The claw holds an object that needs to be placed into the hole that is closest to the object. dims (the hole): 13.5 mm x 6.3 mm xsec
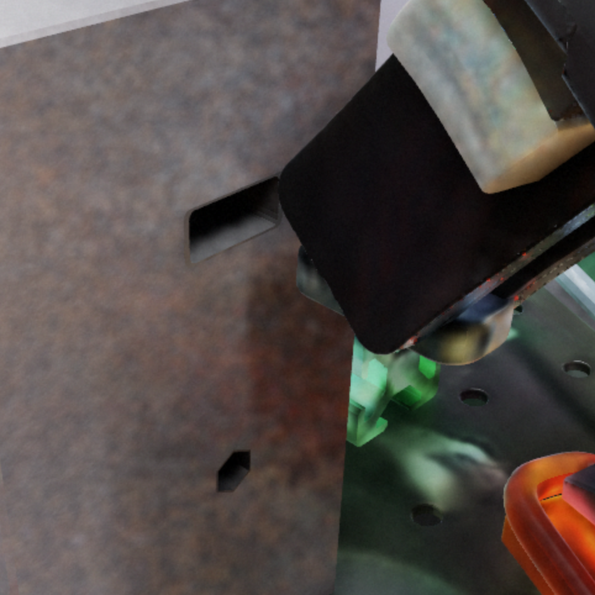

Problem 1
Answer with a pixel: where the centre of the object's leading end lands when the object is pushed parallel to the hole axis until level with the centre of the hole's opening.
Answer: (283, 233)
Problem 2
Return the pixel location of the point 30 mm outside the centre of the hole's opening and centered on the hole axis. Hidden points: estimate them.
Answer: (459, 328)
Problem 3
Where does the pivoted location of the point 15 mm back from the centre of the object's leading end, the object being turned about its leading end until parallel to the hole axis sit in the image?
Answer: (424, 301)
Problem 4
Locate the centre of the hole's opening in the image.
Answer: (235, 219)
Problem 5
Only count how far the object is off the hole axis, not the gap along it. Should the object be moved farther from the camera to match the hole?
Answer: No
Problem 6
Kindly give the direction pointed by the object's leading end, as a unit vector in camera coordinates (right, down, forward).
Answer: [-0.77, -0.40, 0.49]
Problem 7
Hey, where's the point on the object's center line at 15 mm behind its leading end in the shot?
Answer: (423, 301)
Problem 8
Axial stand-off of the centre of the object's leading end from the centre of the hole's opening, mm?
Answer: 5.5 mm
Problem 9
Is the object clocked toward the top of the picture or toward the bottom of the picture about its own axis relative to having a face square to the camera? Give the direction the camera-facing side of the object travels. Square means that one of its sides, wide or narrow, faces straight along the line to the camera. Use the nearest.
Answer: Down
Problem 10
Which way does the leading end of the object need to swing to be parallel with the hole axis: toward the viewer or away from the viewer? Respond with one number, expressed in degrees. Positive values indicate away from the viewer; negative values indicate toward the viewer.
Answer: -1
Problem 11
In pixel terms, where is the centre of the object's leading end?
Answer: (319, 250)
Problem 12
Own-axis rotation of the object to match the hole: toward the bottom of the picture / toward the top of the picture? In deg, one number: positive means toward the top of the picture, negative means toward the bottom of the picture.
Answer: -3
